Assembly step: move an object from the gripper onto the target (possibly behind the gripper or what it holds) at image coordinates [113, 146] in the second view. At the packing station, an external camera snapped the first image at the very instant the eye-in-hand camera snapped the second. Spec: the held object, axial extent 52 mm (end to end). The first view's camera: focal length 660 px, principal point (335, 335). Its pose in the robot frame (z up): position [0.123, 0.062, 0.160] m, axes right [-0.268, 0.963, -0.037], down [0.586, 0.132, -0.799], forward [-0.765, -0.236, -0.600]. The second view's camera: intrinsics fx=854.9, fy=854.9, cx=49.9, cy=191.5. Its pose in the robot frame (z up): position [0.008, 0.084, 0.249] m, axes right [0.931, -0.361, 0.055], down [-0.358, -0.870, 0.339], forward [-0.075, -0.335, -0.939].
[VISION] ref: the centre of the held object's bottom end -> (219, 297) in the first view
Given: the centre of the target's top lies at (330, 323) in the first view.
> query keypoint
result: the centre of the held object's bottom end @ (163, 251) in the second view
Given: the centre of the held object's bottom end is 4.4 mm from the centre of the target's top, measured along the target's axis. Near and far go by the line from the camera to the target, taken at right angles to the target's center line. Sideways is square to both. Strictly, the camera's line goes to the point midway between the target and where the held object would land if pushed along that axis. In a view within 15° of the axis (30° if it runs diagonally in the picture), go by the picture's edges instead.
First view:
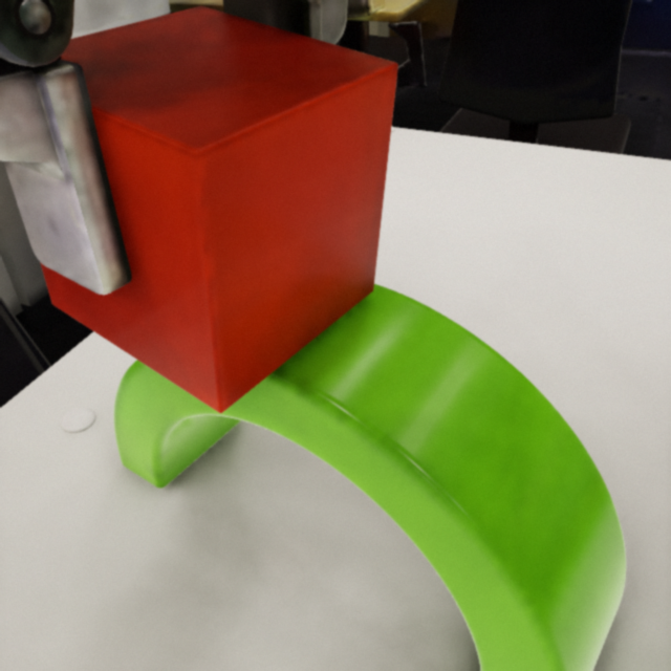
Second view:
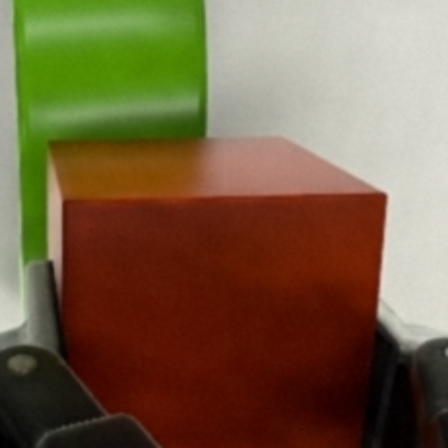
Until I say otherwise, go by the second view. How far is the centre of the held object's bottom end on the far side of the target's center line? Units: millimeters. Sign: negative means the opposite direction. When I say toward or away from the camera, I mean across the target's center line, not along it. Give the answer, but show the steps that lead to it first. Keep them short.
The second view: leading end at (163, 251), target at (113, 146)
The first view: leading end at (219, 297), target at (330, 323)
Let g be the gap along the axis, d the offset away from the second view's camera, and s the offset to the right in the second view
s ≈ 0.7 mm
In the second view it looks 25.4 mm out along the axis: 0.31 g + 0.95 d - 0.01 s = 25.4
In the first view it looks 7.0 mm out along the axis: 0.81 g + 0.15 d - 0.56 s = 7.0
Solving: g = 4.4 mm, d = 25.3 mm
So: 25.3
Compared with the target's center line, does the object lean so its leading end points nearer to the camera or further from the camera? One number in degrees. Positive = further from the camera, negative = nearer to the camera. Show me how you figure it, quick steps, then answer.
If it were straight, the object would be seen about 26° from end-on
It's seen about 20° from end-on
Its rear end leans 26 - 20 = 6° nearer to the camera, so its leading end points further from the camera
So: 6
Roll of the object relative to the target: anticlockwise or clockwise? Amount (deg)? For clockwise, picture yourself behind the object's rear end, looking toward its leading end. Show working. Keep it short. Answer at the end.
Across its leading end, its midline runs from (47, 254) to (277, 249)
Matched to the target, that would run from (47, 257) to (277, 246)
So it's rolled about 1° clockwise
So: Clockwise, 1°
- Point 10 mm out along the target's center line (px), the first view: (328, 285)
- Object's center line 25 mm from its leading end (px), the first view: (211, 197)
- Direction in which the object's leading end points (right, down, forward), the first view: [-0.06, 0.76, 0.65]
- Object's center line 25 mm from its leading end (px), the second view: (186, 291)
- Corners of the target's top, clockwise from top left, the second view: (16, 94), (209, 86), (205, 196), (21, 204)
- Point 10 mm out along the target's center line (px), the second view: (119, 160)
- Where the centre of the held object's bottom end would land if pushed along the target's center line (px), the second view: (159, 243)
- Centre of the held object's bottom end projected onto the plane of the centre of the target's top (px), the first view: (221, 314)
